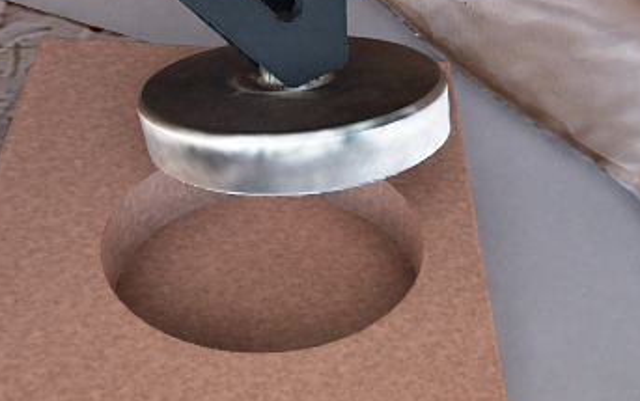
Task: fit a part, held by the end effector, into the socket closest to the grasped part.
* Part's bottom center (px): [305, 135]
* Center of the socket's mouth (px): [269, 238]
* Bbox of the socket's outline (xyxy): [100, 145, 423, 352]
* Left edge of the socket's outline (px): [100, 241]
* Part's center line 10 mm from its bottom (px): [299, 94]
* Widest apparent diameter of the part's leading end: 301 px
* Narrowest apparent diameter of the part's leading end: 111 px
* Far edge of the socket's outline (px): [266, 145]
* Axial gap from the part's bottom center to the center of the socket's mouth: 11 mm
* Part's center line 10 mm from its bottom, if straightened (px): [304, 99]
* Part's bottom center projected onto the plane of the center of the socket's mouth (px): [307, 173]
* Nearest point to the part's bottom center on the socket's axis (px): [266, 199]
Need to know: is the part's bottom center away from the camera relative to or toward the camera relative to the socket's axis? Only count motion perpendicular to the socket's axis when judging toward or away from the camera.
Away
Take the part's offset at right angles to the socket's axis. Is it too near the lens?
No
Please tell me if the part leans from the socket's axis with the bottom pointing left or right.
Right
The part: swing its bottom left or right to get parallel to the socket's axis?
Left
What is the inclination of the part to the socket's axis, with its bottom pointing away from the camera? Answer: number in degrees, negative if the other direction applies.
-15
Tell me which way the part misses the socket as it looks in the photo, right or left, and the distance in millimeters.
Right, 9 millimeters
